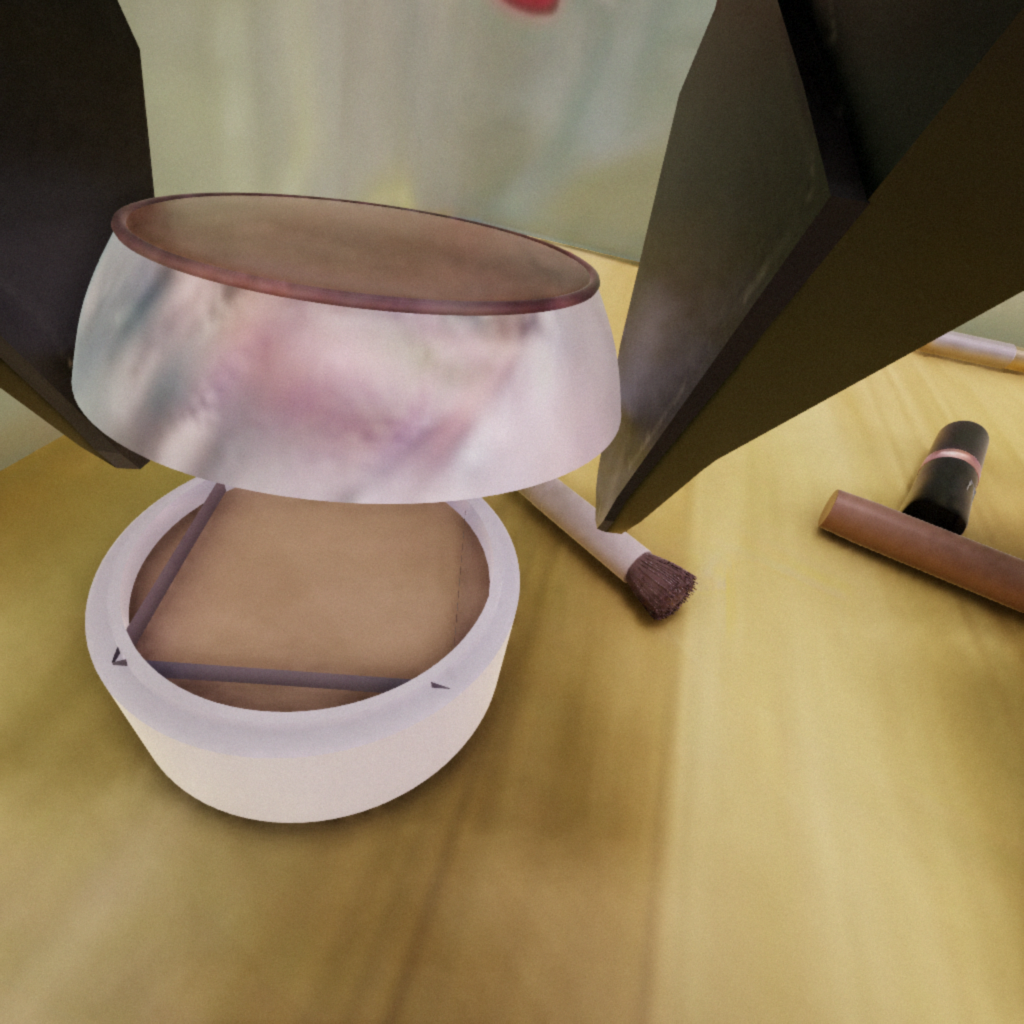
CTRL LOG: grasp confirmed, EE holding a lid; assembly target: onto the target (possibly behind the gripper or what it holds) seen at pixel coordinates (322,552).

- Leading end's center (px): (377, 364)
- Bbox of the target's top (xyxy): [110, 445, 503, 724]
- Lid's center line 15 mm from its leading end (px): (379, 259)
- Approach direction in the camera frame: [-0.14, 0.74, 0.65]
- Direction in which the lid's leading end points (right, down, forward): [-0.15, 0.82, 0.55]
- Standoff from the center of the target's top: 37.3 mm
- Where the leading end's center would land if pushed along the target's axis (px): (380, 538)
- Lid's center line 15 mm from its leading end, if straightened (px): (375, 263)

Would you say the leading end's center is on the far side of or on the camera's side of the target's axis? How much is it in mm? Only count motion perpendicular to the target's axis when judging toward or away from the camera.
Far side, 2.5 mm

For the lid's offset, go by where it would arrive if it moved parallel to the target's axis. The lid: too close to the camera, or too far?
Too far

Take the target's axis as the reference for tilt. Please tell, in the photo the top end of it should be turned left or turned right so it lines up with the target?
left

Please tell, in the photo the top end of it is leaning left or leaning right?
right

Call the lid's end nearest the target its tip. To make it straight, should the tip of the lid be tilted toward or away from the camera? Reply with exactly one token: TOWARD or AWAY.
AWAY

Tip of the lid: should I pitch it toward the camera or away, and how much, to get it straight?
Away, 7°
